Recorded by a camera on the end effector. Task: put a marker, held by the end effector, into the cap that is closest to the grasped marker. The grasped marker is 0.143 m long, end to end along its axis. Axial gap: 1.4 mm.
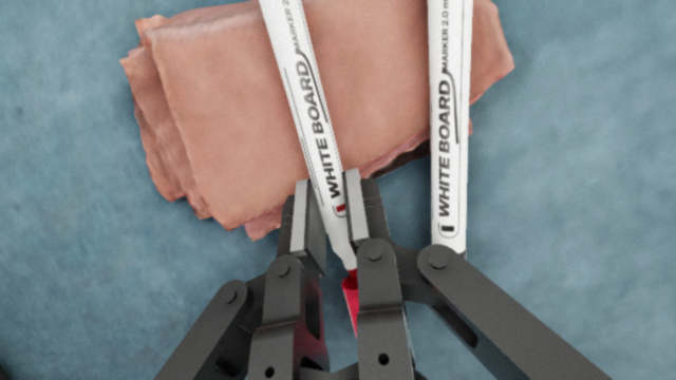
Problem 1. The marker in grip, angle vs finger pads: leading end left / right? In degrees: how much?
0 degrees
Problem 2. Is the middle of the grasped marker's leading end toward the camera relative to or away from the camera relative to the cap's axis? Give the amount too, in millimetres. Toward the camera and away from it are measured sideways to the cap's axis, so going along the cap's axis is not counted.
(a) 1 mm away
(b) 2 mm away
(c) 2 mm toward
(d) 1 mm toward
b
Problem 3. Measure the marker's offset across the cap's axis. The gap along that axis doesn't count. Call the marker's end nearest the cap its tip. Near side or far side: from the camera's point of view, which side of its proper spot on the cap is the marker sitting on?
Far side
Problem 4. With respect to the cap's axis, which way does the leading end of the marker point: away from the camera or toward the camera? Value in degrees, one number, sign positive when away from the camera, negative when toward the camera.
1
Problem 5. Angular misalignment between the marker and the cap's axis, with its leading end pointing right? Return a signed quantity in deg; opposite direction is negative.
-1
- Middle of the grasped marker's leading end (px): (354, 276)
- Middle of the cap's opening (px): (356, 281)
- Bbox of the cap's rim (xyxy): [343, 273, 369, 290]
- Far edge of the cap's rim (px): (354, 273)
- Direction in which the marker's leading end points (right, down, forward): [0.24, 0.93, 0.28]
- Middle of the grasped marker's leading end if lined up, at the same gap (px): (355, 278)
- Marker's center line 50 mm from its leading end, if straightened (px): (326, 178)
